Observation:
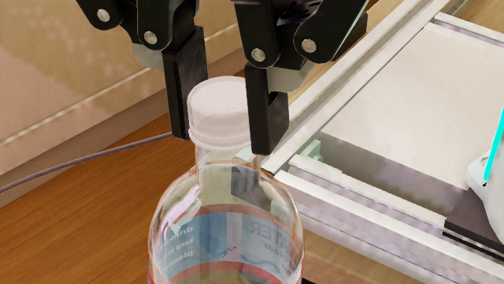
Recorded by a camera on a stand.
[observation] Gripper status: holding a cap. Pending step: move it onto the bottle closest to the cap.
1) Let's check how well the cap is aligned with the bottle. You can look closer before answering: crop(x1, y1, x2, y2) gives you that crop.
crop(180, 70, 300, 190)
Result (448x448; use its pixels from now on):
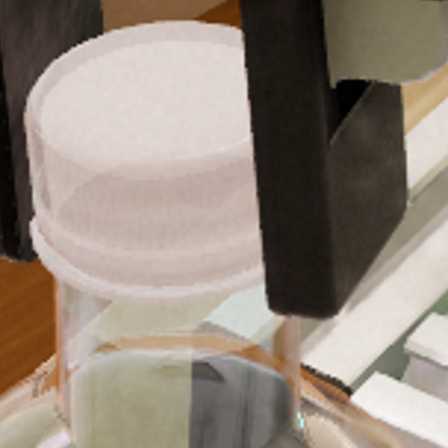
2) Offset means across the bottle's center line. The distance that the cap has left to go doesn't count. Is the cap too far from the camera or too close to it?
Too close to the camera, by 1.5 mm.
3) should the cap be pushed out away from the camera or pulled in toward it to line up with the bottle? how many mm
pushed out away from the camera, 1.5 mm
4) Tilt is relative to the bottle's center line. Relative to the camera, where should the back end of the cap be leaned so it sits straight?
Toward the camera
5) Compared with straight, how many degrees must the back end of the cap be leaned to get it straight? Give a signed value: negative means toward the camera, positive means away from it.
-3.2°
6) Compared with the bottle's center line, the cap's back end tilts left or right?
left
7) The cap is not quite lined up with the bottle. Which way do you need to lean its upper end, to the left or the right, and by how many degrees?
To the right, 6.1°
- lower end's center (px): [177, 219]
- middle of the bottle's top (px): [180, 279]
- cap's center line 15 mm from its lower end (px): [163, 89]
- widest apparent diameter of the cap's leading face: 293 px
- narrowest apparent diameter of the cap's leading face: 165 px
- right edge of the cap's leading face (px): [323, 210]
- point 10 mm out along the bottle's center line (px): [182, 199]
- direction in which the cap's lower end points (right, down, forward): [0.07, 0.81, 0.58]
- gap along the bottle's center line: 8.6 mm
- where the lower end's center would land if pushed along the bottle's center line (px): [175, 289]
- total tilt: 6.9°
